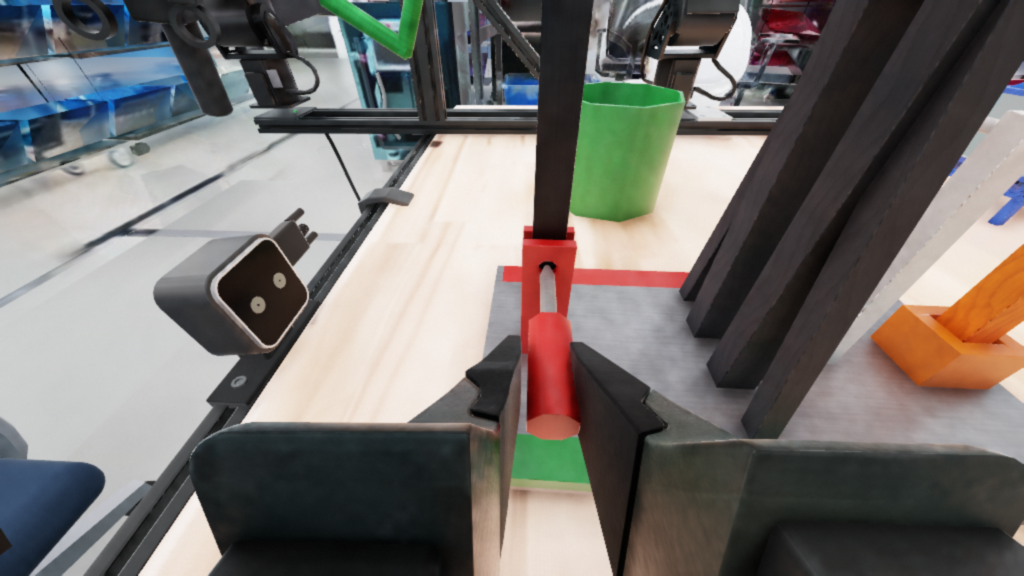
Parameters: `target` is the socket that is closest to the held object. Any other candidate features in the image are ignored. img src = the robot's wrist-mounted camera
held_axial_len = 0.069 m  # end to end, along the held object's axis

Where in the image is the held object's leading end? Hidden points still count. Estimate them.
[546, 267]
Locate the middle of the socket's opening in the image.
[547, 269]
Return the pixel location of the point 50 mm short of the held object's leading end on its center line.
[550, 367]
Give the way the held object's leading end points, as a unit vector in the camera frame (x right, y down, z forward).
[0.05, -0.66, 0.75]
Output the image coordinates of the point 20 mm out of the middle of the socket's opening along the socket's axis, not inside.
[548, 301]
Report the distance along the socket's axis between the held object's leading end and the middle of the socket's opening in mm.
1.6 mm
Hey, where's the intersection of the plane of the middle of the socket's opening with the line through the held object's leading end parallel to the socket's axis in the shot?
[546, 264]
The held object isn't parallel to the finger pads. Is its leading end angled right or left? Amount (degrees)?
Right, 1 deg
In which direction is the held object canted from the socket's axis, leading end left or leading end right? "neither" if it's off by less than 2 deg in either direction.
neither
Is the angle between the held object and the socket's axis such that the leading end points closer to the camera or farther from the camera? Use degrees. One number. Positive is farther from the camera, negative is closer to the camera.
-1
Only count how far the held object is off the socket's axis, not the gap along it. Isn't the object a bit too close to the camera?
Yes
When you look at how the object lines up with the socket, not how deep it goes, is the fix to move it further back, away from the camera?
Yes
